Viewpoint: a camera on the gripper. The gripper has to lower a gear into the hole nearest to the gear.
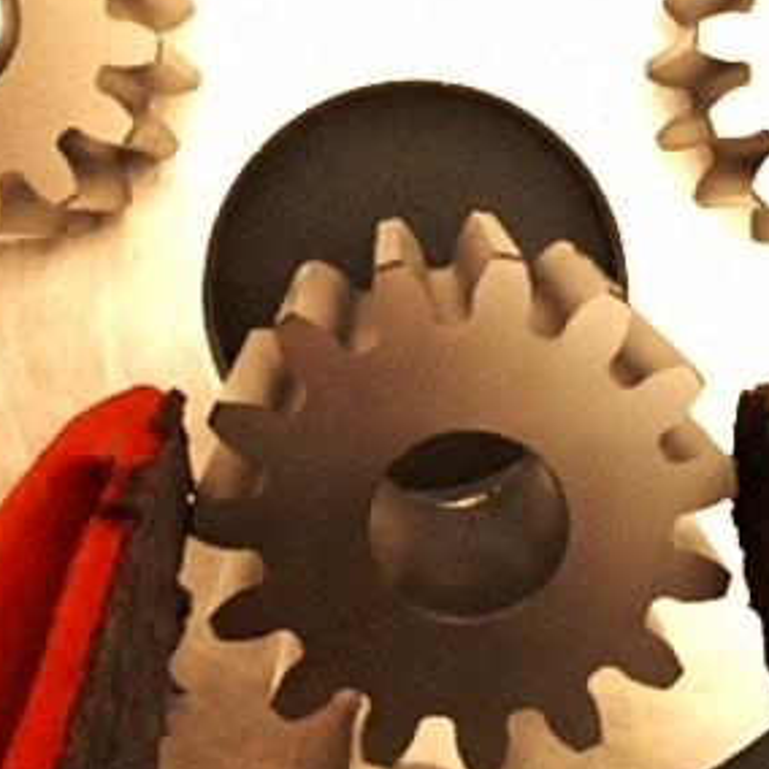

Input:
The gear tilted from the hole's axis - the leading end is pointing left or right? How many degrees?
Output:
0 degrees

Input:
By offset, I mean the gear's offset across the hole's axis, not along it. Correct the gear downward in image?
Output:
No

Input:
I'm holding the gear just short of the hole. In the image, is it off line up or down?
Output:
down

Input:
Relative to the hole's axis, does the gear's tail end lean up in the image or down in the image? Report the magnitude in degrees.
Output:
7 degrees down

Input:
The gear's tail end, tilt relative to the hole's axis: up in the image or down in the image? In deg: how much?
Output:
7 degrees down
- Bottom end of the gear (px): (450, 430)
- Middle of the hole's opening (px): (416, 293)
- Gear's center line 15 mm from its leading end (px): (459, 482)
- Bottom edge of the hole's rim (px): (416, 505)
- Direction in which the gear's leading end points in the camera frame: [-0.04, -0.19, 0.98]
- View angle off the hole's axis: 3 degrees
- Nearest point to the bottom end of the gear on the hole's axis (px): (421, 309)
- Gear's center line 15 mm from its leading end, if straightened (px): (458, 459)
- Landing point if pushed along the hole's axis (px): (440, 391)
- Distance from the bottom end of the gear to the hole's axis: 12.0 mm
